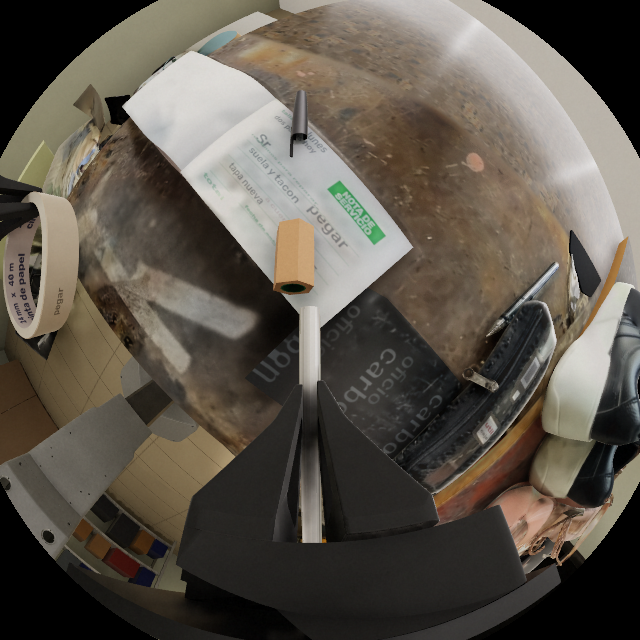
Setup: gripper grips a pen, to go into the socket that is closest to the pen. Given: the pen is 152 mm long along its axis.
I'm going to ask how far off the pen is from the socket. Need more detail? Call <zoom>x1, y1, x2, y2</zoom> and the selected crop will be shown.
<zoom>250, 270, 380, 400</zoom>
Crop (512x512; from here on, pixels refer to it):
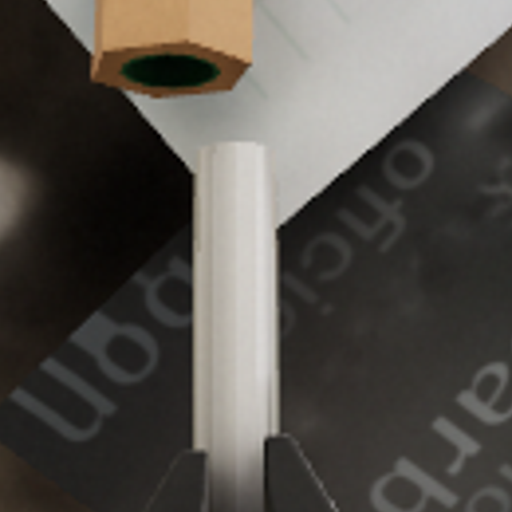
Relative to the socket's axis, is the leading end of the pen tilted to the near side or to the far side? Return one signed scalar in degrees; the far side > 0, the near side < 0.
0
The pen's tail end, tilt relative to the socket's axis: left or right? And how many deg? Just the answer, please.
0°
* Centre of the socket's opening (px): x=170, y=71
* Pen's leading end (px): x=236, y=153
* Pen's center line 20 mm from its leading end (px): x=235, y=311
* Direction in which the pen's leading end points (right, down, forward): [-0.01, -0.97, 0.24]
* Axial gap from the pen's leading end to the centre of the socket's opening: 10.2 mm
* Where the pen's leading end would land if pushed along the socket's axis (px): x=235, y=77
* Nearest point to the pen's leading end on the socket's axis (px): x=169, y=149
